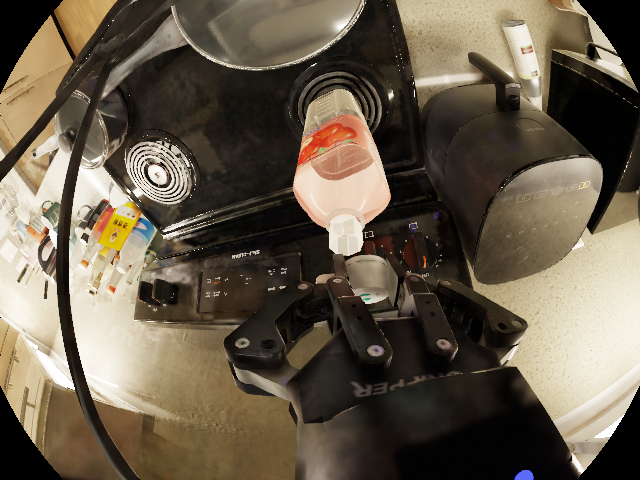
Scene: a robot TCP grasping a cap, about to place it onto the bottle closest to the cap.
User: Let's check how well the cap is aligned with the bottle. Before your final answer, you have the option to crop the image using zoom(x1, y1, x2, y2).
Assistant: zoom(310, 210, 430, 330)
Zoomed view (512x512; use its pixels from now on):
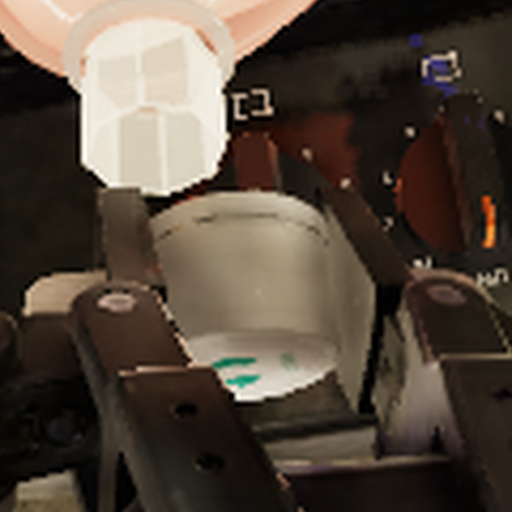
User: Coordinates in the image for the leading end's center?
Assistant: [231, 238]
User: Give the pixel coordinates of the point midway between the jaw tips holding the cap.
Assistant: [223, 241]
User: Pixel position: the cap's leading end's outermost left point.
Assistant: [135, 247]
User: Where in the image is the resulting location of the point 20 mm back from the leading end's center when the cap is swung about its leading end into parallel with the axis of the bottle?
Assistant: [241, 346]
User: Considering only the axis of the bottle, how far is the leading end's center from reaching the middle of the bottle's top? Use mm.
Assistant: 20.1 mm
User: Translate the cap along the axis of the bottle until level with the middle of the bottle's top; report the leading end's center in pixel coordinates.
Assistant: [221, 144]
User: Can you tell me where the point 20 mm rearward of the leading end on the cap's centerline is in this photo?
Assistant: [243, 351]
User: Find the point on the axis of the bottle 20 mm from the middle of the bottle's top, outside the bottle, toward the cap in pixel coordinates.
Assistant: [157, 245]
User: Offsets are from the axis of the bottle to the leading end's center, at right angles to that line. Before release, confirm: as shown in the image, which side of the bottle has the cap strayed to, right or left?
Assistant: Right
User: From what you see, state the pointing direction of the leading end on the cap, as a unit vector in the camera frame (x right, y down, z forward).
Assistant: [0.00, -0.82, 0.58]
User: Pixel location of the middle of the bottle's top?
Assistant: [152, 151]
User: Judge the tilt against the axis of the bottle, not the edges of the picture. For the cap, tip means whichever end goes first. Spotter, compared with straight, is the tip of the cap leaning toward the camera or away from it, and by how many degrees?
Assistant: Toward the camera, 6°
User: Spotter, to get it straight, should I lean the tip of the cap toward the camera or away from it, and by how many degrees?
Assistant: Away from the camera, 6°
